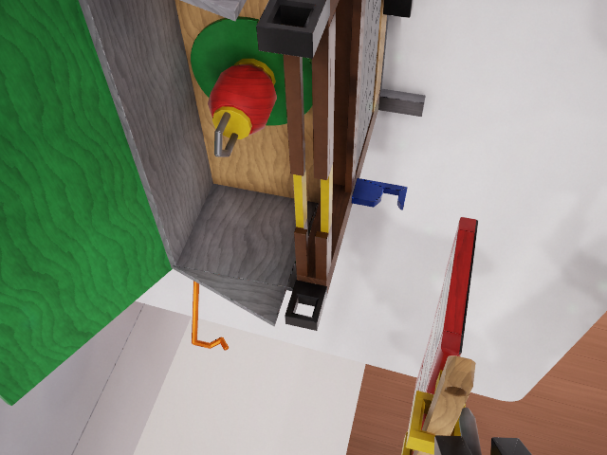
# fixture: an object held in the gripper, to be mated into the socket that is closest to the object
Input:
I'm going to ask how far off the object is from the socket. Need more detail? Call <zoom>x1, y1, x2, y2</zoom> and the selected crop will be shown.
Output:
<zoom>390, 345, 500, 455</zoom>
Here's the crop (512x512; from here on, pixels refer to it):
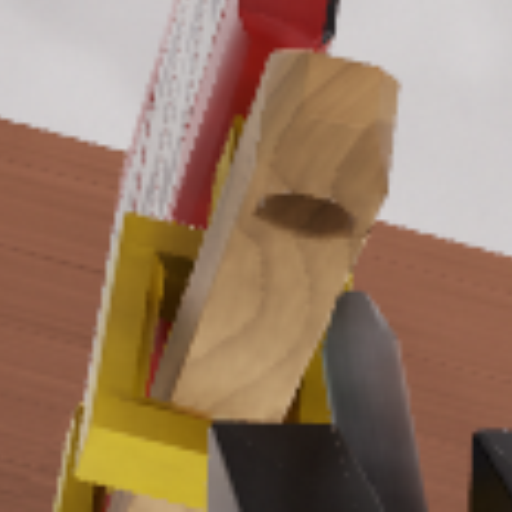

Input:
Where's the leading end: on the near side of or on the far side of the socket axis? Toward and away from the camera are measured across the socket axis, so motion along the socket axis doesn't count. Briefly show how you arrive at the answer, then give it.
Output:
Leading end at (351, 295), socket at (306, 215)
Gap along the axis ≈ 3.3 mm
Pushed straight in, it lands at (356, 250)
Its miss has a component of 25.7 px to the far side
Scale that way ≈ 5.95 px/mm
Offset = 25.7 / 5.95 = 4.3 mm
Answer: Far side

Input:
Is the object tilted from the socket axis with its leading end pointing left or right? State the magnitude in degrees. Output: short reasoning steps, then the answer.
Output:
Leading end at (351, 295)
10 mm back along its center line: (372, 428)
If it were straight, that would be at (335, 433)
The difference has a component of 36.1 px right
At about 15.39 px/mm, that's 36.1 / 15.39 = 2.3 mm
Its back end leans asin(2.3 / 10) = 13° that way, so its leading end points left
Answer: 13 deg left

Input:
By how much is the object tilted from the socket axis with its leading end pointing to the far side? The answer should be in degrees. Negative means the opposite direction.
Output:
7

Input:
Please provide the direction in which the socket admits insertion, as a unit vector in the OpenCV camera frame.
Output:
[0.25, -0.78, 0.58]

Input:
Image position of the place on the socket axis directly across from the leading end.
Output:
(301, 260)

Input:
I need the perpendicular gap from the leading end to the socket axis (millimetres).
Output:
5.6
